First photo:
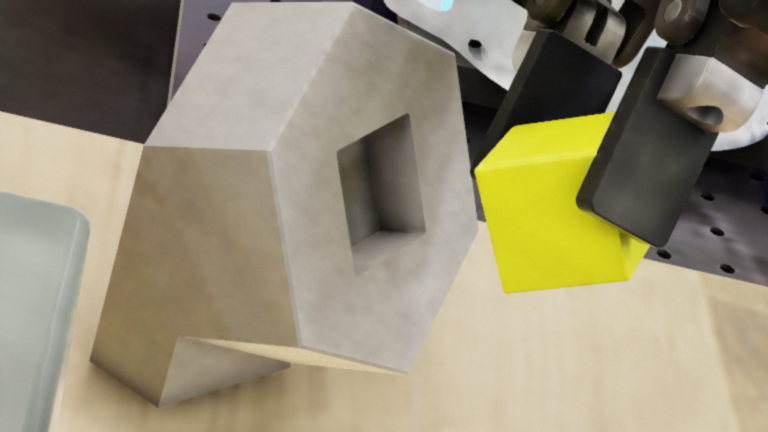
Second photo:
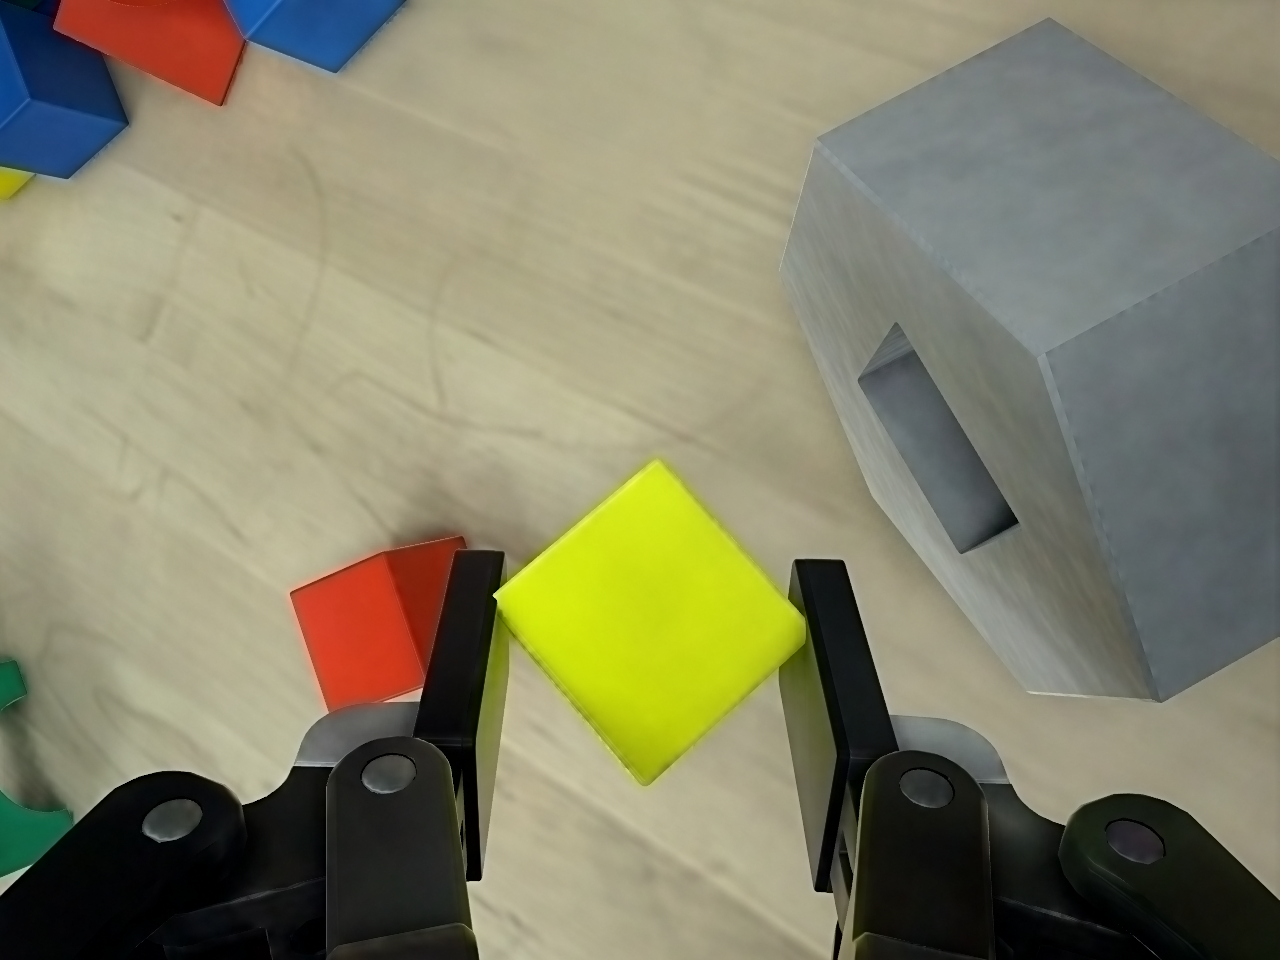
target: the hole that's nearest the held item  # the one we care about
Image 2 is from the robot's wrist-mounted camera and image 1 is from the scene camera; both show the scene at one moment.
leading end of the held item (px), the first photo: x=507, y=208
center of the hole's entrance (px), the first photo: x=382, y=193
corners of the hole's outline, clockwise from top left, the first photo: x=335, y=151, x=409, y=111, x=426, y=233, x=355, y=278
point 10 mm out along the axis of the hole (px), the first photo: x=419, y=195
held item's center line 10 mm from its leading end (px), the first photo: x=550, y=203
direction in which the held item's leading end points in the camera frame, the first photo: [-0.91, 0.11, 0.39]
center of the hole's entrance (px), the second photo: x=930, y=447
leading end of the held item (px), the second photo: x=724, y=561
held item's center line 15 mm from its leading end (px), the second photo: x=643, y=632
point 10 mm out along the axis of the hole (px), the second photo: x=868, y=480
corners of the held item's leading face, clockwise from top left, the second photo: x=658, y=453, x=818, y=631, x=782, y=653, x=649, y=505
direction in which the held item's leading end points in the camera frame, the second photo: [0.75, -0.63, 0.19]
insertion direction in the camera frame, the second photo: [0.88, -0.47, 0.06]
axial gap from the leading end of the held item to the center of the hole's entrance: 32.6 mm
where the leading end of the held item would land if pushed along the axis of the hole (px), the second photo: x=928, y=451
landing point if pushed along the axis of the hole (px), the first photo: x=384, y=202
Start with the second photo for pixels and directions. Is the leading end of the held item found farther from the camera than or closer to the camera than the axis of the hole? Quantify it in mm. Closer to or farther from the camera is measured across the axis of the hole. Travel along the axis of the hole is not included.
2.1 mm farther
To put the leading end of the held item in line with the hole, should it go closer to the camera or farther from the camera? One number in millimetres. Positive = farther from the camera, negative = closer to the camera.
-2.1
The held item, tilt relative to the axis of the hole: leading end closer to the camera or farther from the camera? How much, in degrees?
6° farther
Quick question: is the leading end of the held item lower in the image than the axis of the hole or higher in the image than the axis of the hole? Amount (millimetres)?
0.4 mm lower
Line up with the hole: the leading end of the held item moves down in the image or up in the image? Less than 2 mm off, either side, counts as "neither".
neither
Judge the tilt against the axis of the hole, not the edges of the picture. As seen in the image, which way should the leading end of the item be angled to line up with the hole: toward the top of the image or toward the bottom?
bottom
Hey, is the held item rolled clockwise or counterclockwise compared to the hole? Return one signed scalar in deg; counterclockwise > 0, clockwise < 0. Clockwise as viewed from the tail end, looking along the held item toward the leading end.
2
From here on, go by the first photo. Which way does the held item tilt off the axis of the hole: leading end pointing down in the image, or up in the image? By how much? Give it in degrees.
10° down
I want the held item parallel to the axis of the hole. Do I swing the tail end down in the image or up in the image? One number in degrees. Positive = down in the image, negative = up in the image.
10
